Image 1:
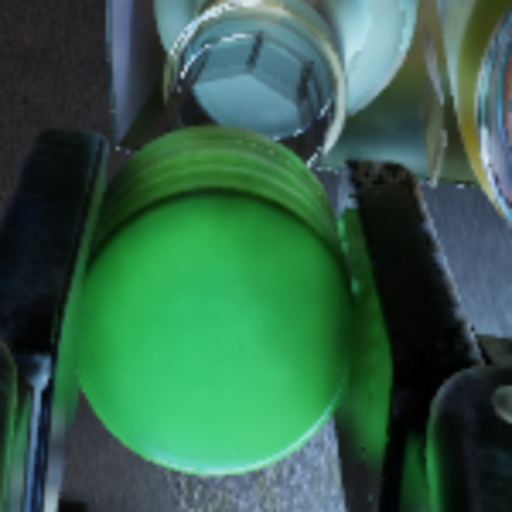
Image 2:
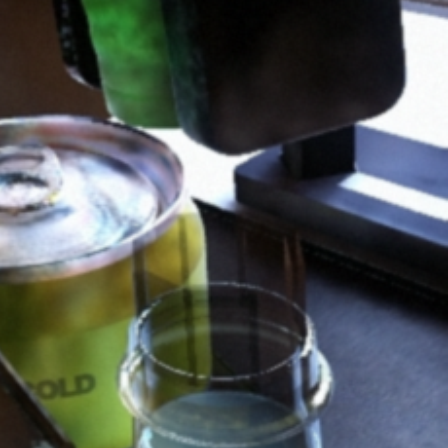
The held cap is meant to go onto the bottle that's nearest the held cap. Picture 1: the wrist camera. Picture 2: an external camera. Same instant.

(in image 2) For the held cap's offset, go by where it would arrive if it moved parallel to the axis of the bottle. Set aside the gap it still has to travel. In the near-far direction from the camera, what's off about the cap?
It's too far from the camera.
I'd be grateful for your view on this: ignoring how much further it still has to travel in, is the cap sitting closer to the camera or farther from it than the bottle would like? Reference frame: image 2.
farther
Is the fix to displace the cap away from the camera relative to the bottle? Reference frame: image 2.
No
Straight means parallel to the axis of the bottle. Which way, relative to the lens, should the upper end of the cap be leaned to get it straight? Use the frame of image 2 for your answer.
Toward the lens
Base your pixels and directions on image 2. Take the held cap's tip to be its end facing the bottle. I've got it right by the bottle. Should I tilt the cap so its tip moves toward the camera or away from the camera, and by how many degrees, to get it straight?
Tip away from the camera, 5°
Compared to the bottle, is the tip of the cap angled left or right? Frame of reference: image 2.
Right.
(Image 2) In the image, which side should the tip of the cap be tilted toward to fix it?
Left
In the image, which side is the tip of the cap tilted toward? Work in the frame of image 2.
Right
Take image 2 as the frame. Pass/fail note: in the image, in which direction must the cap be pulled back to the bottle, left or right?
Left
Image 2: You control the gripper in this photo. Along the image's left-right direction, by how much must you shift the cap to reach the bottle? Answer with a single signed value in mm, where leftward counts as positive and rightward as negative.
+2 mm
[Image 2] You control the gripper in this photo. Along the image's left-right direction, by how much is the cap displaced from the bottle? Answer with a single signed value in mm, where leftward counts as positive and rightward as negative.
-2 mm
